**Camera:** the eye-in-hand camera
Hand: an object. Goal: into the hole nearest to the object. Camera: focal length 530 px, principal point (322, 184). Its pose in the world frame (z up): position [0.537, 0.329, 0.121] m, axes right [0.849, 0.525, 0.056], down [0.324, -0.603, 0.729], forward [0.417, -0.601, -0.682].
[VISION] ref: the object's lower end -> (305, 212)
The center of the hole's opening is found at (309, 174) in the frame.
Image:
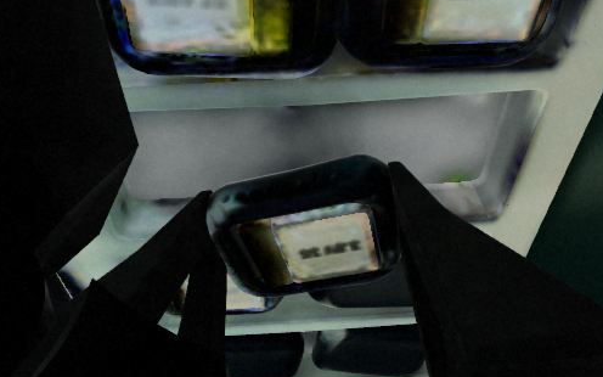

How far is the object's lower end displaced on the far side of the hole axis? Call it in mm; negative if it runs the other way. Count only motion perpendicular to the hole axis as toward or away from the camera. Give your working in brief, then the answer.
Leading end at (305, 212), hole at (309, 174)
Gap along the axis ≈ 6.9 mm
Pushed straight in, it lands at (304, 194)
Its miss has a component of 19.5 px farther from the camera
Scale that way ≈ 2.46 px/mm
Offset = 19.5 / 2.46 = 7.9 mm
Answer: 7.9
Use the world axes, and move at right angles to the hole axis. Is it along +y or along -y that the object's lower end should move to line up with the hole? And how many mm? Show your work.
Move right ≈ 1.7 mm, along [0.84, 0.54, 0.00]
Move farther from the camera ≈ -7.9 mm, along [0.54, -0.84, 0.00]
y: 1.7 × 0.54 + -7.9 × -0.84 = 7.6 mm
Answer: 7.6 mm +y
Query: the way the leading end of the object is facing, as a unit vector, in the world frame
[0.02, -0.02, -1.00]
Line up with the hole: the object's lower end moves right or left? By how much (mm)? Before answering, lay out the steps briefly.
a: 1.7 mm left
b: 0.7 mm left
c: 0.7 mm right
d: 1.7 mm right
Leading end at (305, 212), hole at (309, 174)
Gap along the axis ≈ 6.9 mm
Pushed straight in, it lands at (304, 194)
Its miss has a component of 6.0 px left
Scale that way ≈ 3.59 px/mm
Offset = 6.0 / 3.59 = 1.7 mm
Answer: d
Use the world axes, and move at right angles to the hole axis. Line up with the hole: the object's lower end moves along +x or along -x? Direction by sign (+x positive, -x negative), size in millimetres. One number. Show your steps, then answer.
Move right ≈ 1.7 mm, along [0.84, 0.54, 0.00]
Move farther from the camera ≈ -7.9 mm, along [0.54, -0.84, 0.00]
x: 1.7 × 0.84 + -7.9 × 0.54 = -2.8 mm
Answer: -2.8
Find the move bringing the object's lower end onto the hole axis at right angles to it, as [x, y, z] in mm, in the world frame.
[-2.8, 7.6, 0.0]
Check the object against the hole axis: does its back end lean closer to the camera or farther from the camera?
closer
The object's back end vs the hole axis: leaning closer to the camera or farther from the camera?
closer
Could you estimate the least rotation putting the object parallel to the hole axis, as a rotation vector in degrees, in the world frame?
[1, 1, 0]
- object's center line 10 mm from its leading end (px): (305, 241)
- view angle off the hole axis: 46°
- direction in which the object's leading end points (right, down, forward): [-0.05, -0.71, 0.71]
